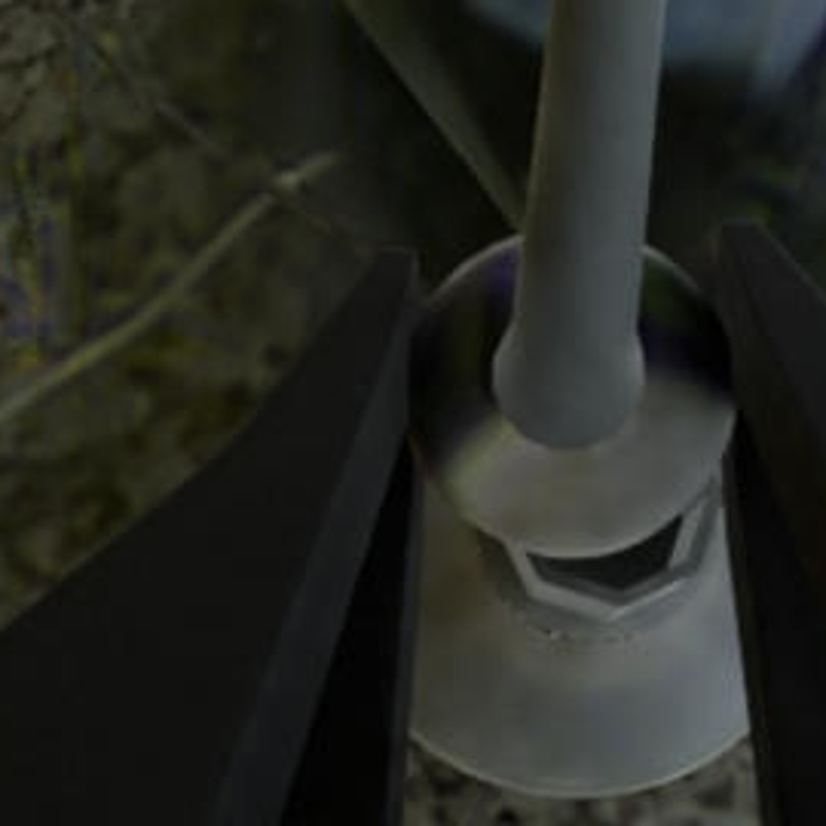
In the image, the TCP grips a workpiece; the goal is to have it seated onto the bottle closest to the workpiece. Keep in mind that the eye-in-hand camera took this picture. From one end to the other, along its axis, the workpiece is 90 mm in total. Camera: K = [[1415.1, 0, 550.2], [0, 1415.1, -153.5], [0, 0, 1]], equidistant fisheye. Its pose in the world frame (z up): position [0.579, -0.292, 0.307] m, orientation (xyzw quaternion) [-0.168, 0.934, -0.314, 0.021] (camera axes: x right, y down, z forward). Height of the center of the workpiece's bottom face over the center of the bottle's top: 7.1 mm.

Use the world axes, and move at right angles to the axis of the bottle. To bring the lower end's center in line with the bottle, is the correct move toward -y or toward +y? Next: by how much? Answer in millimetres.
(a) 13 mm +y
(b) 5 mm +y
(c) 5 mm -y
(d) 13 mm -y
b
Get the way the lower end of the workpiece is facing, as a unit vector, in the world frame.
[-0.05, -0.14, -0.99]
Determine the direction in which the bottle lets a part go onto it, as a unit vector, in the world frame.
[0.00, 0.00, -1.00]
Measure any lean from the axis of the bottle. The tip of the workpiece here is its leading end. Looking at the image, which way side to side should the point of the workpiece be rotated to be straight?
Left
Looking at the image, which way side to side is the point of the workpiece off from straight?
Right
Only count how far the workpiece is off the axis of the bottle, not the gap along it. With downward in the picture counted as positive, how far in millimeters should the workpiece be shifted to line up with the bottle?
+6 mm
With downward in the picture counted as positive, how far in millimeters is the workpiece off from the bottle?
-6 mm
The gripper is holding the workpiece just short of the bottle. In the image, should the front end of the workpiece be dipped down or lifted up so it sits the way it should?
down
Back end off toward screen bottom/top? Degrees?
Toward screen bottom, 6.8°
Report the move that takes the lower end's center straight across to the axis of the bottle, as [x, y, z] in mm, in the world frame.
[-6.2, 4.6, 0.0]
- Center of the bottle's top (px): (614, 500)
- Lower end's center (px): (571, 416)
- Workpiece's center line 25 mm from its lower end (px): (568, 375)
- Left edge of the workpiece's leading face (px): (426, 414)
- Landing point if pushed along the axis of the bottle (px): (565, 433)
